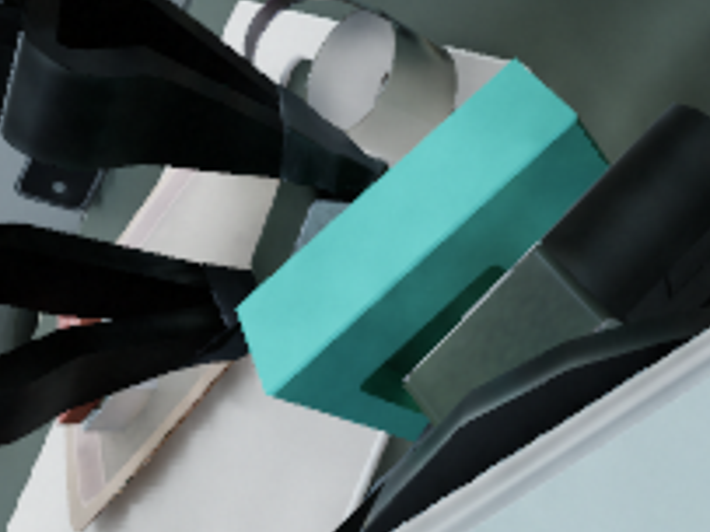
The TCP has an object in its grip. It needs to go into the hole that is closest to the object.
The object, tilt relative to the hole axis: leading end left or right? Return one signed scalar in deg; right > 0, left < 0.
-6
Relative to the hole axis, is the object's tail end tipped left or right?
Right
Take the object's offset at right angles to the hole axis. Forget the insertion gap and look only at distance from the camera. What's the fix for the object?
Move it away from the camera.
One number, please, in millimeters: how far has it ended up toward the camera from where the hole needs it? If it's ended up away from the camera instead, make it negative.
+18.1 mm
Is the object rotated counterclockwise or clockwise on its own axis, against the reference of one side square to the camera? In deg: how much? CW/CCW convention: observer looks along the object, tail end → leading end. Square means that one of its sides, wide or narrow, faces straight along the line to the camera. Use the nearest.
Counterclockwise, 12 deg
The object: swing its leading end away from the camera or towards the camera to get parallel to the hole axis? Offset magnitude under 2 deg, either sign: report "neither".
Away
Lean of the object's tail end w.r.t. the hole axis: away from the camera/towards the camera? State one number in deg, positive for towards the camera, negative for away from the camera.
-13
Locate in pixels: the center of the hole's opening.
(472,351)
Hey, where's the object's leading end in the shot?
(500,317)
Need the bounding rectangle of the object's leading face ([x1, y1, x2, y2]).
[394, 234, 584, 382]
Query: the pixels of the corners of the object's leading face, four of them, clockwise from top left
(533,234), (584,268), (474,382), (394,378)
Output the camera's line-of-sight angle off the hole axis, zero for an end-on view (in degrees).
58 deg
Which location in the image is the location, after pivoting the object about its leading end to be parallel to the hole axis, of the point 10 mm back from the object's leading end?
(525,352)
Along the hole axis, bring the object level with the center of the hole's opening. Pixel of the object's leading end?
(482,290)
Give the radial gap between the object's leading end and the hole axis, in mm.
20.4 mm
